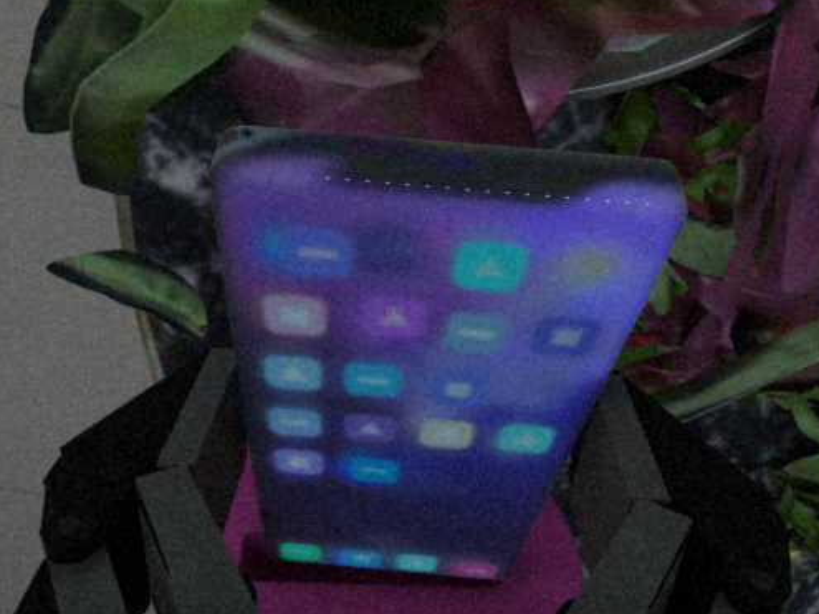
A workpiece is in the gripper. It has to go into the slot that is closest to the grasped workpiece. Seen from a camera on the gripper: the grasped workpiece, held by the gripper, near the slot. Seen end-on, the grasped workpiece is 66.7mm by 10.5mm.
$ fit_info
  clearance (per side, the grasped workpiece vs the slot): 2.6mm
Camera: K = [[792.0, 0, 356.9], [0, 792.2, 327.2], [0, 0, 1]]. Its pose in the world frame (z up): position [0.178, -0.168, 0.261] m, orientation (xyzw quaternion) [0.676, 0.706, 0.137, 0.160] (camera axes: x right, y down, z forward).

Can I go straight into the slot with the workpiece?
Not yet. Swing the workpiece's tail end 3.1 degrees left and 11.4 degrees to the far side, pivoting on its leading end. Turn it 2.3 degrees counterclockwise, as seen from its tail end. Move the workpiece 4.8 mm left. Then slide it straight in.
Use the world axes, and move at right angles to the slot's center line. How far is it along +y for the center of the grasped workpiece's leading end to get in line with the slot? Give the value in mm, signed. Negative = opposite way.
-4.8
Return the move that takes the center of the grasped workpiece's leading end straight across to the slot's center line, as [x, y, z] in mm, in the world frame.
[0.2, -4.8, 0.1]
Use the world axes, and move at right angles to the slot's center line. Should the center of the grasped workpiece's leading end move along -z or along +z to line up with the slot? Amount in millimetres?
+z, 0.1 mm
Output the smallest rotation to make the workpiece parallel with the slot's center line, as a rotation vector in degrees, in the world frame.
[1, -11, 3]
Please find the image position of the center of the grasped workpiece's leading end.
(386, 553)
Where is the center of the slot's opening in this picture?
(369, 558)
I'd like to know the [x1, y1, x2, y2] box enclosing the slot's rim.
[235, 531, 502, 587]
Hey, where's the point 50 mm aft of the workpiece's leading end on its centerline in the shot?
(400, 466)
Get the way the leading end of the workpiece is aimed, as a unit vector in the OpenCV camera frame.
[-0.03, 0.62, 0.79]
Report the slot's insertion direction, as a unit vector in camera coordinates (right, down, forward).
[0.02, 0.76, 0.65]
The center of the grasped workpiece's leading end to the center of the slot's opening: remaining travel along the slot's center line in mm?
2.6 mm
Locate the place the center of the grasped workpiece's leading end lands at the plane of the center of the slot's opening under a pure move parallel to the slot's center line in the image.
(386, 558)
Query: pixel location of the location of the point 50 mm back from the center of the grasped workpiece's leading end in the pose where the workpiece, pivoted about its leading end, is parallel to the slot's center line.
(388, 430)
